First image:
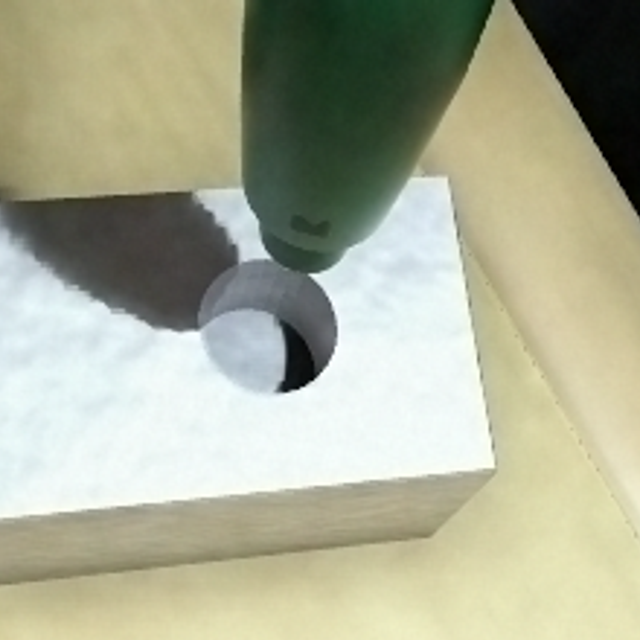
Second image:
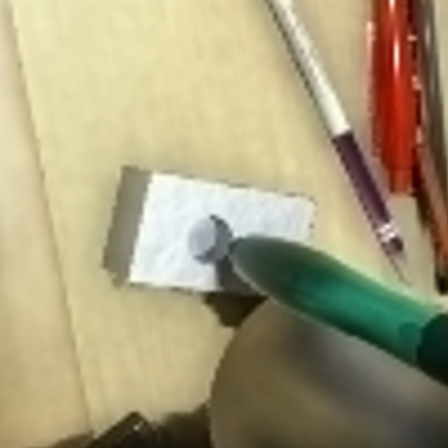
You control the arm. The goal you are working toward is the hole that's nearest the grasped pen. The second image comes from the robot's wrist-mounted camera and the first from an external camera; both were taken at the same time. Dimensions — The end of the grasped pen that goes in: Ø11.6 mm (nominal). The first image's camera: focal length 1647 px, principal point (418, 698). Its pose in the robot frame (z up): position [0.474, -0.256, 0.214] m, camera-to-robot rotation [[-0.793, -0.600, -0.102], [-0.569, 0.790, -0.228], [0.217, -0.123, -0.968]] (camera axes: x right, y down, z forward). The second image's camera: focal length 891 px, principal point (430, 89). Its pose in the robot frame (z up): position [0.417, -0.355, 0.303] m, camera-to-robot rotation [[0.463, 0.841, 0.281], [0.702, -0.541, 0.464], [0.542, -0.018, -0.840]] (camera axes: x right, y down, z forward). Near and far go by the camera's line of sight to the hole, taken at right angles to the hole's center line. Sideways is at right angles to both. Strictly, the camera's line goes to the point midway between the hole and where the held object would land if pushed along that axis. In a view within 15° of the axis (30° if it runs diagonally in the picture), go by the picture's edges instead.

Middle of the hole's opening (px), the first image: (268, 326)
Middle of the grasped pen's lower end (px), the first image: (303, 237)
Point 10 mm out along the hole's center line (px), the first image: (284, 285)
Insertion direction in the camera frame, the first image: [-0.22, 0.12, 0.97]
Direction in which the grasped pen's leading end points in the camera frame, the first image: [-0.18, 0.16, 0.97]
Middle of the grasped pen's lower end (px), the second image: (239, 249)
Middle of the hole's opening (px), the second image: (210, 240)
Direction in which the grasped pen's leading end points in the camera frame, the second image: [-0.56, -0.03, 0.83]
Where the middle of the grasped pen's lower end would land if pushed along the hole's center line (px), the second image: (210, 238)
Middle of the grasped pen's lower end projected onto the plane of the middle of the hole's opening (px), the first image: (268, 330)
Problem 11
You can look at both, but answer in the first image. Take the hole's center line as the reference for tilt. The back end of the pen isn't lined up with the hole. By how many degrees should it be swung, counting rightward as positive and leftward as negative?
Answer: +2.6°
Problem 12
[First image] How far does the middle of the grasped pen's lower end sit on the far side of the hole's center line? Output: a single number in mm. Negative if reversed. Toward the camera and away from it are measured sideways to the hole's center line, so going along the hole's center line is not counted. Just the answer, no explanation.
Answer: 0
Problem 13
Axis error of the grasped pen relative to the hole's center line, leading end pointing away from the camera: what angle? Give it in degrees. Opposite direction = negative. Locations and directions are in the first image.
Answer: -1.4
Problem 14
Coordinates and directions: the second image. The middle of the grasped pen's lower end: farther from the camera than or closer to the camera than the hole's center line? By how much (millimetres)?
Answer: 0 mm
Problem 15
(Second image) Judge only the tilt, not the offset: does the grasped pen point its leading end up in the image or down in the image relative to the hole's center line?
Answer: Up
